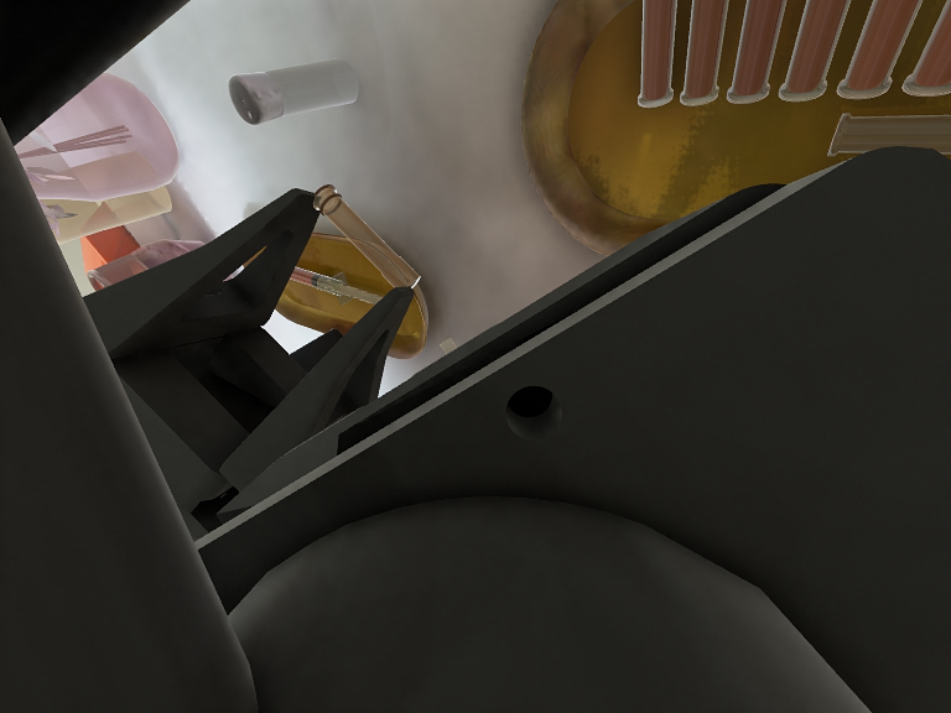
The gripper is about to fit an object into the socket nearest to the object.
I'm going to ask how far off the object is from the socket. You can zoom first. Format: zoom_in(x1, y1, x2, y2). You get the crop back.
zoom_in(350, 250, 480, 380)
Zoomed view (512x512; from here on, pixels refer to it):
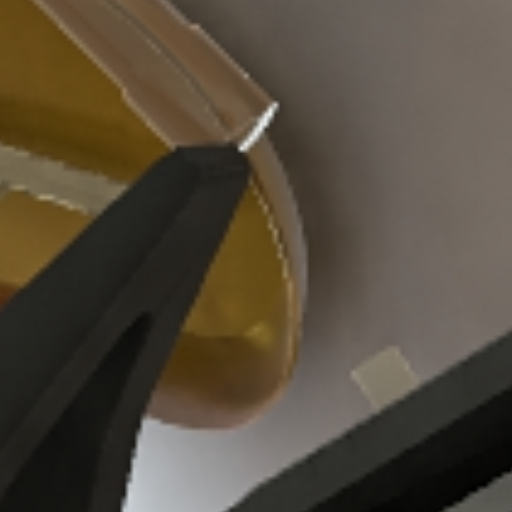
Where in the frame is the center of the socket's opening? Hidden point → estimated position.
(236, 138)
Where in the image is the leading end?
(371, 356)
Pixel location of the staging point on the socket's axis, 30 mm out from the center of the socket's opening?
(490, 373)
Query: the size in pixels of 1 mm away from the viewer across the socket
2.4
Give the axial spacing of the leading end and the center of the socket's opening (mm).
22
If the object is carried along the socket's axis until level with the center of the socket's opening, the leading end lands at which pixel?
(171, 171)
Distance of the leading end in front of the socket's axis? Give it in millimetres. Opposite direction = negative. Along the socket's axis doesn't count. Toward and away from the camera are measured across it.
10
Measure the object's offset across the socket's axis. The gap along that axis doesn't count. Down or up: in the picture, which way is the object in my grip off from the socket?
down
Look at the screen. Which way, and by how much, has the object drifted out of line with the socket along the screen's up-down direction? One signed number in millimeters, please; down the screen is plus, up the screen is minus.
+6 mm
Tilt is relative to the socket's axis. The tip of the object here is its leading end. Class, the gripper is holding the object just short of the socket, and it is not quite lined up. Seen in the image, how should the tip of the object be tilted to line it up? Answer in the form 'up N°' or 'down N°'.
down 16°
